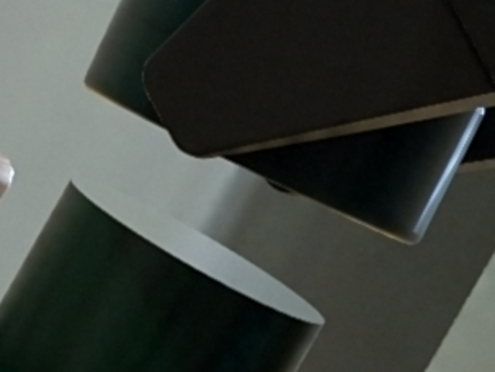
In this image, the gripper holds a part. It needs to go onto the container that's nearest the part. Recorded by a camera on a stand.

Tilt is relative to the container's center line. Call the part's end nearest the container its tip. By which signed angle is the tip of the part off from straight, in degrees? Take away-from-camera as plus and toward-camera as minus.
-4°

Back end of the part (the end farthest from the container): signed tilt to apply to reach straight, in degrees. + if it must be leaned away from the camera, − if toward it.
-4°

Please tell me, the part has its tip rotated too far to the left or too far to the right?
Too far to the right.

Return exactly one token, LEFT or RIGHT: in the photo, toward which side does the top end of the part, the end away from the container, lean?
LEFT
